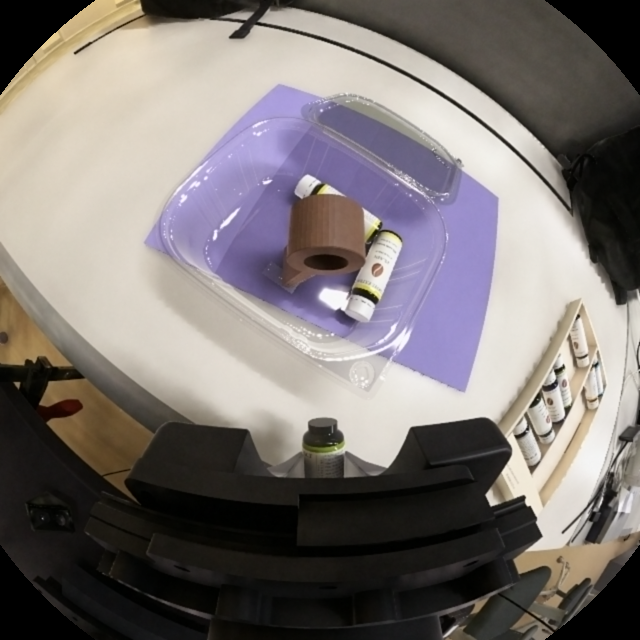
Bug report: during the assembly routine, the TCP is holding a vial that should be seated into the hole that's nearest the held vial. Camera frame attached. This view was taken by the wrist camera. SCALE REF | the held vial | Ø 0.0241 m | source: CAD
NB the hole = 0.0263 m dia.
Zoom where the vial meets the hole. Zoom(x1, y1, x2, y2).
zoom(150, 210, 460, 520)
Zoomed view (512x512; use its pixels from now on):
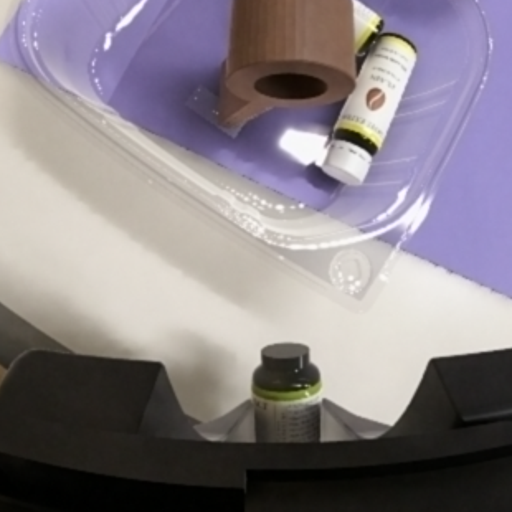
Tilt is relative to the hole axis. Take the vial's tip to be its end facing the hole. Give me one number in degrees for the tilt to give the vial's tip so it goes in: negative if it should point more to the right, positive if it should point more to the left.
-3.4°
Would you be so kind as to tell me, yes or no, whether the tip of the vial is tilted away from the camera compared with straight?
No
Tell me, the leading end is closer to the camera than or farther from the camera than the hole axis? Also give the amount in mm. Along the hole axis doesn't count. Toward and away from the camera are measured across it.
0 mm
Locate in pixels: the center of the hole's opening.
(290, 87)
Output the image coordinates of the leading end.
(285, 349)
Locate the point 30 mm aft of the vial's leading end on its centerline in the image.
(287, 427)
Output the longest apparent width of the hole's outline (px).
74 px
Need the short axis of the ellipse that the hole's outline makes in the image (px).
26 px
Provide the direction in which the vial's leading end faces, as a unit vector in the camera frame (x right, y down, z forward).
[-0.03, -1.00, 0.05]
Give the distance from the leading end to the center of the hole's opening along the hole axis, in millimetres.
90 mm
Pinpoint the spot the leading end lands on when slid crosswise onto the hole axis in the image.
(284, 349)
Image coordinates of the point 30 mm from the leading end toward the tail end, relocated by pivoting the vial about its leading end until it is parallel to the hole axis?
(282, 431)
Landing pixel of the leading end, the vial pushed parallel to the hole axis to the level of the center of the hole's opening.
(291, 87)
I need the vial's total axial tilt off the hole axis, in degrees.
7.0°
